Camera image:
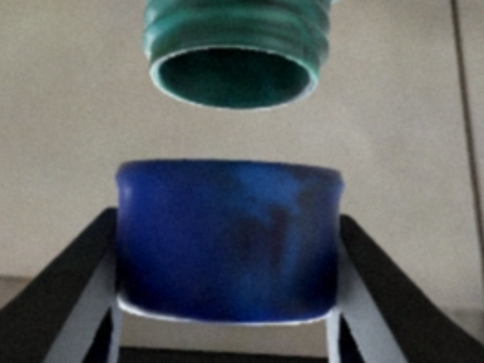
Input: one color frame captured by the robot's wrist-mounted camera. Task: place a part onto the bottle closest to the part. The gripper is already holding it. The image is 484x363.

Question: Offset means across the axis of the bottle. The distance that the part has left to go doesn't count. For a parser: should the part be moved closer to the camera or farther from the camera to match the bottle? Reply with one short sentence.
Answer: It should be moved closer to the camera.
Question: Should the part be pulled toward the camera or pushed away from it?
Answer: pulled
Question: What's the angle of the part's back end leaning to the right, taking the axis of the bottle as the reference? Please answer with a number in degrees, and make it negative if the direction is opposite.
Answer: 1
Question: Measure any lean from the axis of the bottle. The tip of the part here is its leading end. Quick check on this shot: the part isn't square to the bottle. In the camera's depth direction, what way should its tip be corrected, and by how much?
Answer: Away from the camera, 11°
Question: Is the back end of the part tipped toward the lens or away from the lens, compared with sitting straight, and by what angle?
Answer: Away from the lens, 11°
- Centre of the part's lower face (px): [230, 169]
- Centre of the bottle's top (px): [233, 80]
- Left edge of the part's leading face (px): [117, 165]
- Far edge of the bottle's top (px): [232, 110]
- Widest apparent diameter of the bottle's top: 170 px
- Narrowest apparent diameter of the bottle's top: 66 px
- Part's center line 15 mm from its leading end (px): [226, 272]
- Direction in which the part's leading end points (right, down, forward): [0.04, -0.96, 0.28]
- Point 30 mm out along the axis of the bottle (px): [224, 278]
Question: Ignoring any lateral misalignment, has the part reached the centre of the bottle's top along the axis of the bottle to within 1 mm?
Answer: No
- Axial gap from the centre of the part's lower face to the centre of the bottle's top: 14 mm
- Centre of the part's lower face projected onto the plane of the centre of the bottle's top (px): [234, 86]
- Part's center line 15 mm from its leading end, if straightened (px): [225, 271]
